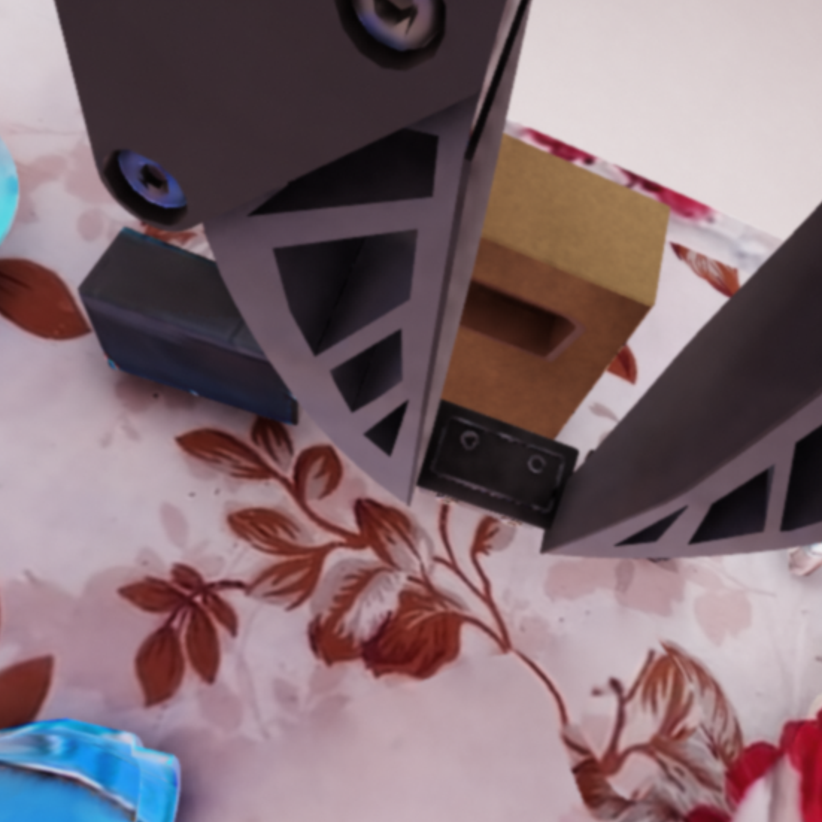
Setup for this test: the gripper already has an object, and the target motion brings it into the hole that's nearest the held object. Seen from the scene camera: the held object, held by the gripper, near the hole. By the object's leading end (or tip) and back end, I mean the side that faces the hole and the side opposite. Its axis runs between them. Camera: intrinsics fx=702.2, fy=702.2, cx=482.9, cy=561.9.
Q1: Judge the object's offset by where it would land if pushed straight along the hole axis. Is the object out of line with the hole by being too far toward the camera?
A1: No

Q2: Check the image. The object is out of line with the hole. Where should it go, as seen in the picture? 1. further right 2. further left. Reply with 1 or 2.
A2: 2

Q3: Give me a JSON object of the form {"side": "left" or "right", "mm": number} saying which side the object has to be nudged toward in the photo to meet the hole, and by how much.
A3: {"side": "left", "mm": 6.2}

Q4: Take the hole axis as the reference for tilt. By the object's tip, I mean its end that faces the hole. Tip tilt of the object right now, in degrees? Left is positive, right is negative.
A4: -2°

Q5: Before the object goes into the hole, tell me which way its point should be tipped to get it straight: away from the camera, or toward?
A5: Away

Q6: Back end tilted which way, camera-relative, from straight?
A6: Away from the camera.

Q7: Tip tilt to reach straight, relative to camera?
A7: 15° away from the camera.
